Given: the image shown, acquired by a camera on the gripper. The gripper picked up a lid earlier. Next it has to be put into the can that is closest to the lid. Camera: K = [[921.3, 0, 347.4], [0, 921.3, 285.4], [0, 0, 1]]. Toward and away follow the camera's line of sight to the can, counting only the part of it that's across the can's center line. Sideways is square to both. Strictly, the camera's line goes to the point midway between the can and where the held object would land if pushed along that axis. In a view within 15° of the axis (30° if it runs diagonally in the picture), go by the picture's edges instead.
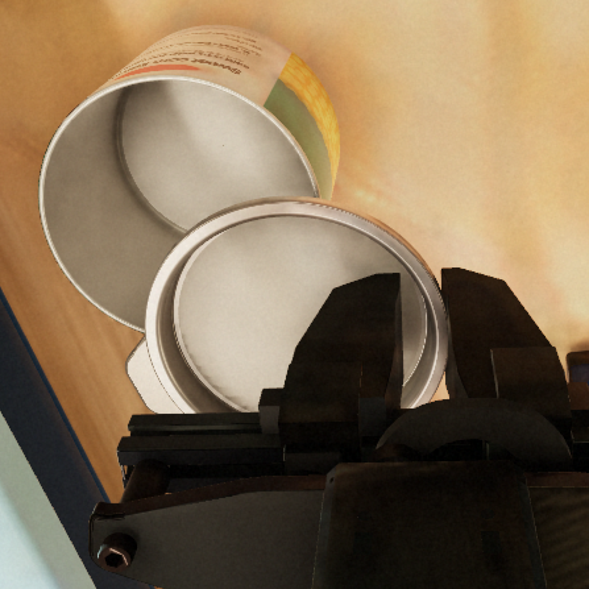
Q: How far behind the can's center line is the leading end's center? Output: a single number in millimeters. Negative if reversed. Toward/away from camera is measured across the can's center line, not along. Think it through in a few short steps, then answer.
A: Leading end at (300,320), can at (180,217)
Gap along the axis ≈ 5.9 mm
Pushed straight in, it lands at (303,307)
Its miss has a component of 39.6 px away from the viewer
Scale that way ≈ 4.21 px/mm
Offset = 39.6 / 4.21 = 9.4 mm
=> 9.4
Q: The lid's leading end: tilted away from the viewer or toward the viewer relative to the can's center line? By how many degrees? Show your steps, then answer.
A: If it were straight, the lid would be seen about 29° from end-on
It's seen about 31° from end-on
Its rear end leans 31 - 29 = 2° away from the viewer, so its leading end points toward the viewer
=> Toward, 2°
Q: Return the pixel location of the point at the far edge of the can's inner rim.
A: (141,329)
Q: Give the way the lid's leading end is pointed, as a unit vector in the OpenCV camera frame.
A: [0.05, -0.47, 0.88]
